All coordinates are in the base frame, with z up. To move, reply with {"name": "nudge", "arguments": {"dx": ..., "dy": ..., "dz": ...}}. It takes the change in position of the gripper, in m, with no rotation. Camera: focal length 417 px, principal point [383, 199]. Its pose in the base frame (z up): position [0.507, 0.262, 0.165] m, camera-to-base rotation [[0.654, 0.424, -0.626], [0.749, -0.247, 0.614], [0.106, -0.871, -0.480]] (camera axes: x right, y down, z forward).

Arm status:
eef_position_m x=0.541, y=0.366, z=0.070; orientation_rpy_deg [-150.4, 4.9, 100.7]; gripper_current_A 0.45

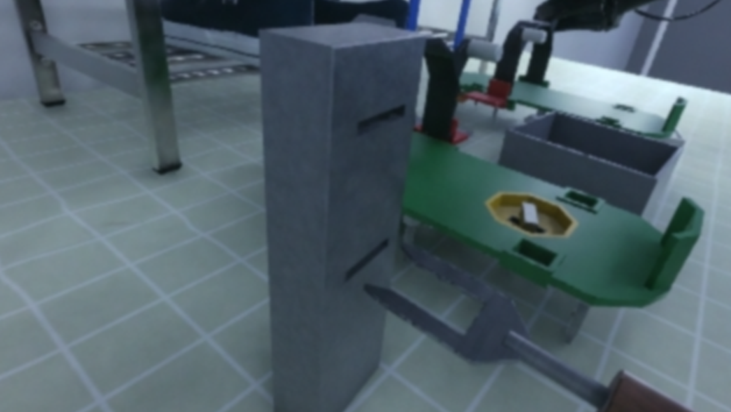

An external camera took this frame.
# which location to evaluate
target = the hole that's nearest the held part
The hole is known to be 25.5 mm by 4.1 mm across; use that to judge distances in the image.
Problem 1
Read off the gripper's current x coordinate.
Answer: 0.541 m
